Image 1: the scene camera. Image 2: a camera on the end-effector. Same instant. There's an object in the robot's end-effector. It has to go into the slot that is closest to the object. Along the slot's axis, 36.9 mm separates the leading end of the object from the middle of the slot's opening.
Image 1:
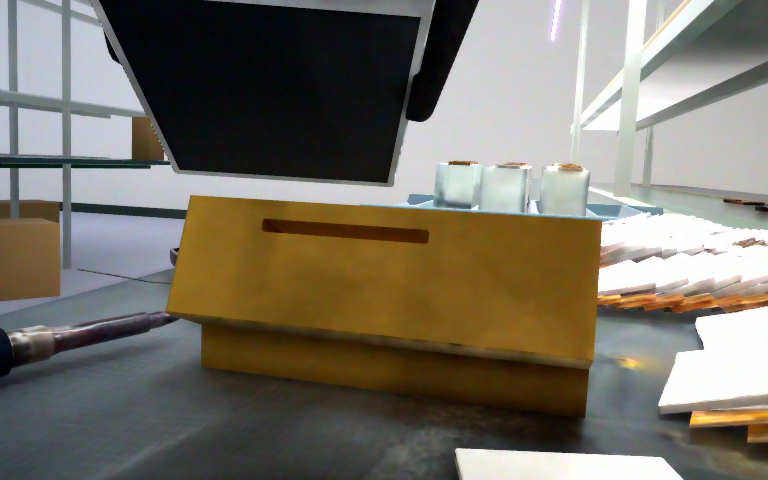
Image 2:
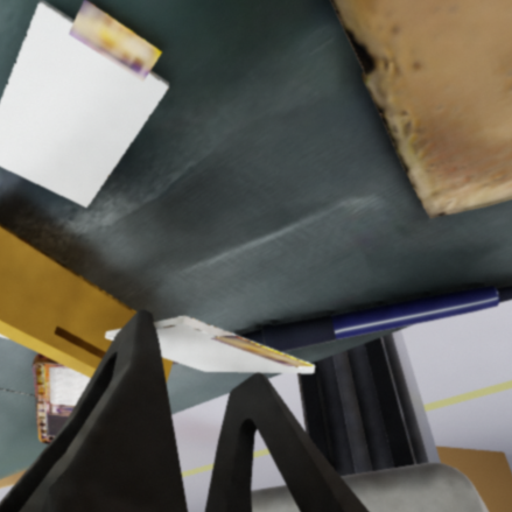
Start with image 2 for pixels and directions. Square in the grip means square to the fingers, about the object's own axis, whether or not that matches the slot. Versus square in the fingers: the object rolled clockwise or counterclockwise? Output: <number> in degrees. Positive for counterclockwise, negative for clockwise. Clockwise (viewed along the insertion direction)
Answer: +8
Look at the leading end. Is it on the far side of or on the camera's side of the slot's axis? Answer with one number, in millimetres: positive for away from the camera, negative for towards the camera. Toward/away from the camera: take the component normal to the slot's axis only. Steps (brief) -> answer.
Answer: Image 2: leading end at [157, 352], slot at [96, 351]
Image 1: leading end at [285, 176], slot at [342, 230]
Let g be the gap along the axis, d the offset away from image 2's camera, and s the offset downward in image 2
s ≈ 0.2 mm
In image 2 it looks 21.5 mm out along the axis: 0.58 g + 0.81 d = 21.5
In image 1 it looks 0.0 mm across the axis (down is positive): 0.88 d - 0.48 s = 0.0
Solving: g = 36.9 mm, d = 0.1 mm
=> +0.1
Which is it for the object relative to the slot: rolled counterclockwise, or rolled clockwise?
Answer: Counterclockwise
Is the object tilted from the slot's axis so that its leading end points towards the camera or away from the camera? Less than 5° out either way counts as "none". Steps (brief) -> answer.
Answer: If it were straight, the object would be seen about 43° from end-on
It's seen about 25° from end-on
Its tail end leans 43 - 25 = 18° towards the camera, so its leading end points away from the camera
=> Away
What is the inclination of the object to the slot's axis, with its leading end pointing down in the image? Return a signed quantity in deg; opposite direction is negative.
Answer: +1
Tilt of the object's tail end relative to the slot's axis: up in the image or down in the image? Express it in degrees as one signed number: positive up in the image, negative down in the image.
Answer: +1
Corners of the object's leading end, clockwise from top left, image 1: [176, 164], [393, 176], [393, 188], [175, 175]
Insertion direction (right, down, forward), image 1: [0.23, 0.27, 0.94]
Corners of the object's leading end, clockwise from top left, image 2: [105, 331], [205, 365], [204, 371], [103, 337]
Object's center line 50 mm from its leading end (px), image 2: [236, 350]
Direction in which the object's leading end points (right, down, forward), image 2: [-0.44, 0.06, 0.89]
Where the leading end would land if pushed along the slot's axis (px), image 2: [97, 352]
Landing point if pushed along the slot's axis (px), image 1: [341, 230]
